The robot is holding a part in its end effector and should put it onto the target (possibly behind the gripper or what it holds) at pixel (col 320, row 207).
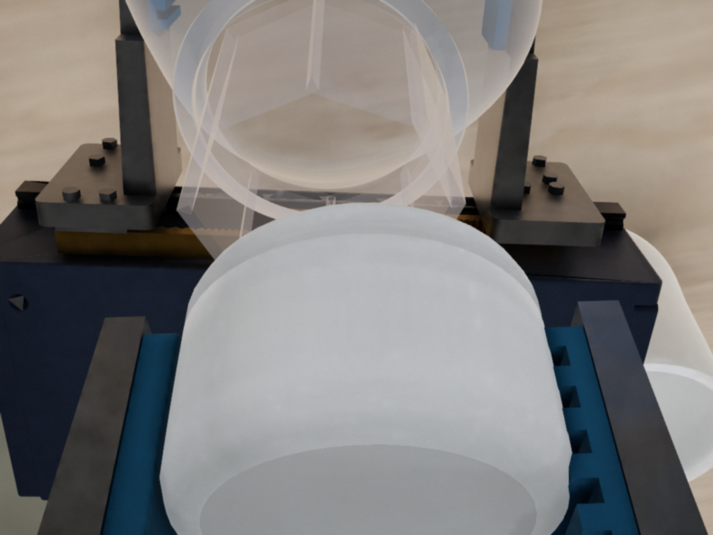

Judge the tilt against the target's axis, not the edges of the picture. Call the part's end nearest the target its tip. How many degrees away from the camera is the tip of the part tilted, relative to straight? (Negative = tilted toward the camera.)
-5°
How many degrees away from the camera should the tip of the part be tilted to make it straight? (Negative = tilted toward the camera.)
5°
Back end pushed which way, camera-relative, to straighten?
Toward the camera.
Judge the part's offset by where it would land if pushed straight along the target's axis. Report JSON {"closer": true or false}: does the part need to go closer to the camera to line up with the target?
{"closer": true}
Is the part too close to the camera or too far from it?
Too far
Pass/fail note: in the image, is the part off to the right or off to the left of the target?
Off to the right
